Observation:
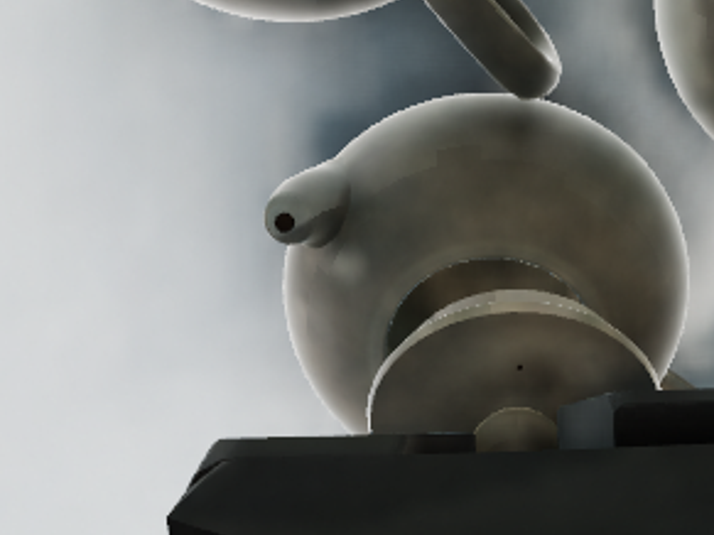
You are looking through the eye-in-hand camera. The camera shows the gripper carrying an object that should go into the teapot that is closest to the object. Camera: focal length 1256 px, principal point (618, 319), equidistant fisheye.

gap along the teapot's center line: 33.6 mm

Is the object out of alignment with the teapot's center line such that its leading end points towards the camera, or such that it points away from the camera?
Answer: towards

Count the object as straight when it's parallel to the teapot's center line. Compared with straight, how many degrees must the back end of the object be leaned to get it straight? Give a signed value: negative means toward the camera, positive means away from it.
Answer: -9.8°
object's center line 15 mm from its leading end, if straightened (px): (518, 432)
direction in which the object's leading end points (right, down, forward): [-0.09, -0.63, 0.77]

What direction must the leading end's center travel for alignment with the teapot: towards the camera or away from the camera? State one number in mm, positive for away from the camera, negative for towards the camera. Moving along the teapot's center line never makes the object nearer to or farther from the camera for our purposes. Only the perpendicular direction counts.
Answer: 15.8

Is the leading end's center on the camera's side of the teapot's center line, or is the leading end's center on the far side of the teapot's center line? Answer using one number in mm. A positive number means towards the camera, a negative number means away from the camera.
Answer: 15.8

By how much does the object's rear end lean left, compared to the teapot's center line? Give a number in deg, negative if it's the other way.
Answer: 1.3
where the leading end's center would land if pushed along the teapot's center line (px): (505, 278)
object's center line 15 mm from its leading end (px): (516, 446)
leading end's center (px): (513, 378)
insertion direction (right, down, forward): [-0.11, -0.49, 0.86]
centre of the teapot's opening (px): (491, 355)
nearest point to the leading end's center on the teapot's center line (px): (497, 461)
